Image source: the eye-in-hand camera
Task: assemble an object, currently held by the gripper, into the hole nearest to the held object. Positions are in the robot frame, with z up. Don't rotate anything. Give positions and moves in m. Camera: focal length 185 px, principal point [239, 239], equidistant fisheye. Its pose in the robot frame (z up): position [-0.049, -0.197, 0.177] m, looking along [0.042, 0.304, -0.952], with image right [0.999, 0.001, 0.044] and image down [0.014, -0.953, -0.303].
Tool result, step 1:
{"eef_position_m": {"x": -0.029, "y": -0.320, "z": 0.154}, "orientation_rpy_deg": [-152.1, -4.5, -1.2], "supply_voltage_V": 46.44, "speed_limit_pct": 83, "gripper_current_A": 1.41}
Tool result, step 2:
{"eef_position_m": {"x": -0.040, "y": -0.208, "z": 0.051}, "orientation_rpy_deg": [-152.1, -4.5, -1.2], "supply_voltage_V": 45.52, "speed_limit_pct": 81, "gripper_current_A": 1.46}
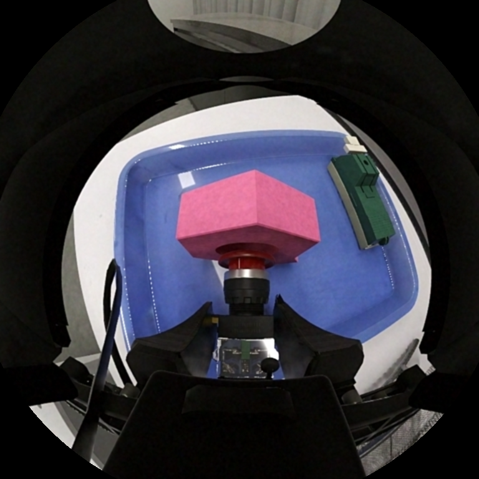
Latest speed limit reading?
81%
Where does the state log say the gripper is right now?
{"x": -0.040, "y": -0.208, "z": 0.051}
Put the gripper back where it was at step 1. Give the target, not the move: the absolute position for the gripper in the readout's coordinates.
{"x": -0.029, "y": -0.320, "z": 0.154}
